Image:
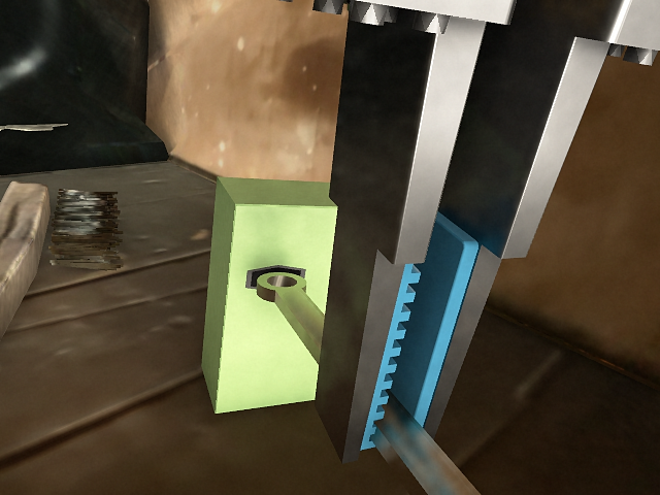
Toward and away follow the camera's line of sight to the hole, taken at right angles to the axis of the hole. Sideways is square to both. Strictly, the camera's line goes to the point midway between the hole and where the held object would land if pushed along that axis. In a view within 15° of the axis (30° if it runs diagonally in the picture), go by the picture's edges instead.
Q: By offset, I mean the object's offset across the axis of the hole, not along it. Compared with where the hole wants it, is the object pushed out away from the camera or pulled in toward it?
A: Pulled in
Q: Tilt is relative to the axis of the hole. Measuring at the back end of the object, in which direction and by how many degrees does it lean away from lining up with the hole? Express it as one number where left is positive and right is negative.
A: -3°
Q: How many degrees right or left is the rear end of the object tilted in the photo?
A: 3° right.
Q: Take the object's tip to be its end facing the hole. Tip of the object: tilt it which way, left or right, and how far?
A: 3° to the right
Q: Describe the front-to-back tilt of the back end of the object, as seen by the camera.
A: Leaning toward the camera
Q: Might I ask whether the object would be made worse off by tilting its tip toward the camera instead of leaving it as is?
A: No
